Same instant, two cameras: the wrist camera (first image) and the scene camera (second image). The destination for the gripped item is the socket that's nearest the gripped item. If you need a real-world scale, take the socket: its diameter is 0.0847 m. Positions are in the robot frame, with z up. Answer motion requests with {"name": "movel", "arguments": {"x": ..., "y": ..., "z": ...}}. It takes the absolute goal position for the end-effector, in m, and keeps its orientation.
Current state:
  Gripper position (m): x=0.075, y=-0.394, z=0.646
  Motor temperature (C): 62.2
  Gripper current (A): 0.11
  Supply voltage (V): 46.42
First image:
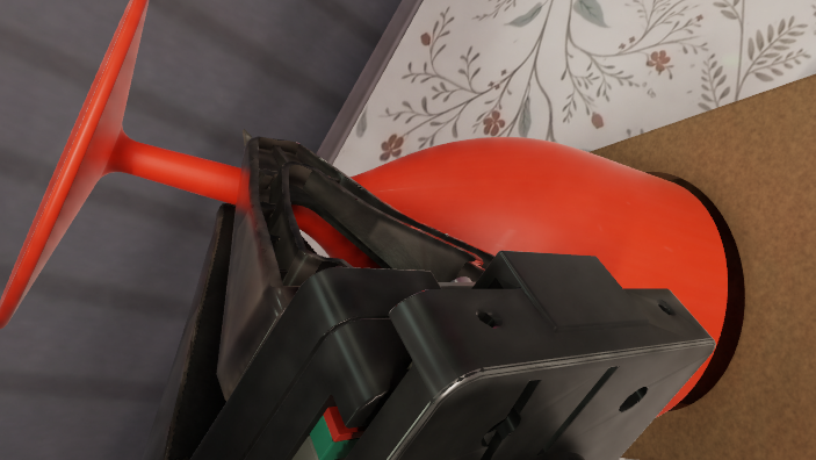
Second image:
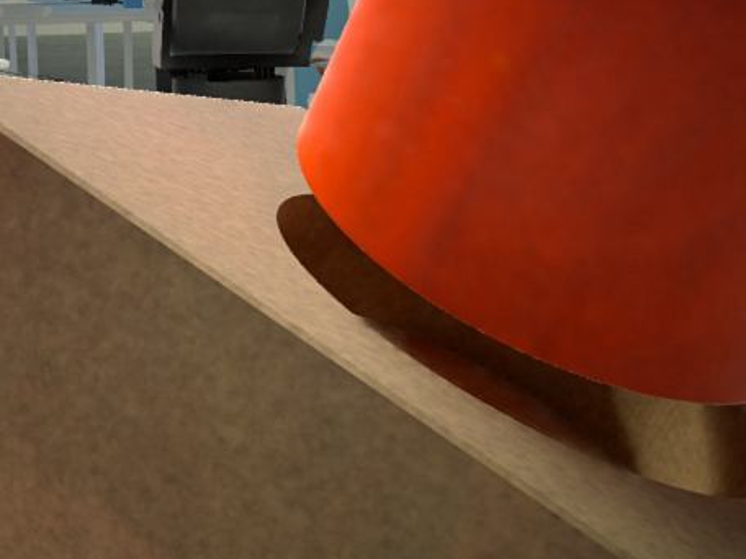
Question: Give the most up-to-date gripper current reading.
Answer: 0.11 A

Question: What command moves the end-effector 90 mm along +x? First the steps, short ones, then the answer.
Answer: Now at x=0.075, y=-0.394, z=0.646
Move by x=0.090, y=0.000, z=0.000
x: 0.075 + 0.090 = 0.165
y: -0.394 + 0.000 = -0.394
z: 0.646 + 0.000 = 0.646
Final answer: {"name": "movel", "arguments": {"x": 0.165, "y": -0.394, "z": 0.646}}
